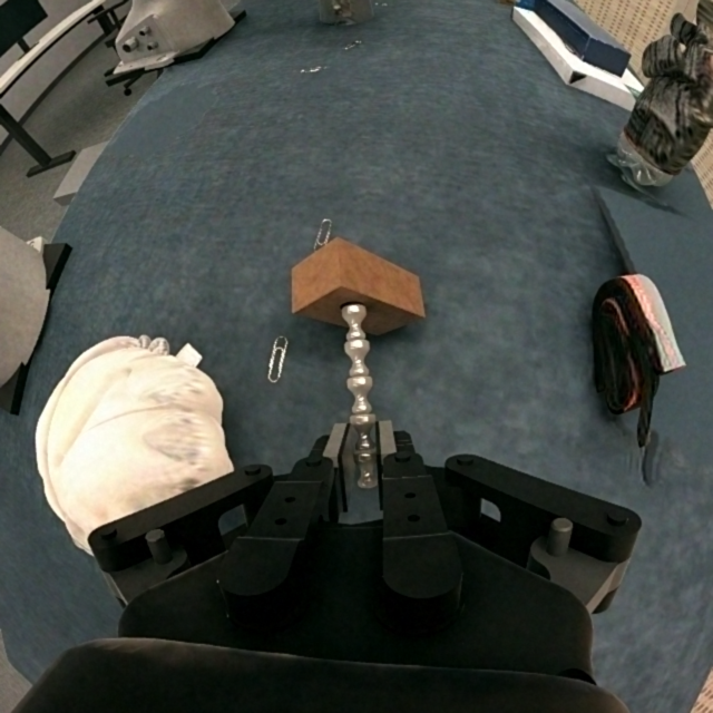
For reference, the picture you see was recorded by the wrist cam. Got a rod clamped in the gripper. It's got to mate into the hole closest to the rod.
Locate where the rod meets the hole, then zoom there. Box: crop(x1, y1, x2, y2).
crop(270, 250, 420, 400)
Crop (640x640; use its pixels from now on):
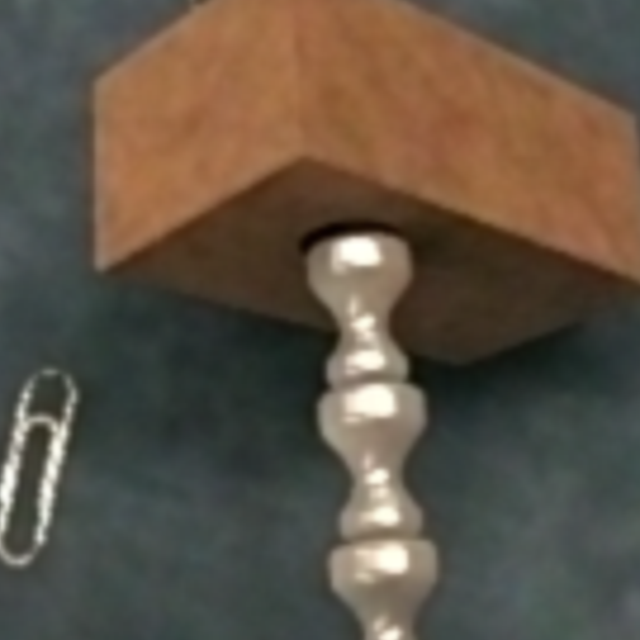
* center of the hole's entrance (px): (351, 242)
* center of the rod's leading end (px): (357, 247)
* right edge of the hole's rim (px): (404, 238)
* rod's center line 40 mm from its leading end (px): (387, 622)
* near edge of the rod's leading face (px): (356, 230)
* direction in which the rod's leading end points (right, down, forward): [-0.08, -0.98, 0.18]
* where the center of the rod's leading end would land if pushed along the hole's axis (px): (355, 227)

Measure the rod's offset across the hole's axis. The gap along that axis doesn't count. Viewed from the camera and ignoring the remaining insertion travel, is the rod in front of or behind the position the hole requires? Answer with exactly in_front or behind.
in_front

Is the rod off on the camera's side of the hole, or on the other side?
the camera's side

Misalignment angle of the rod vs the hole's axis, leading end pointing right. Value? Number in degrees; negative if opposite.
0

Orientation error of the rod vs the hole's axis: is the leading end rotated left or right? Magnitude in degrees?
0°
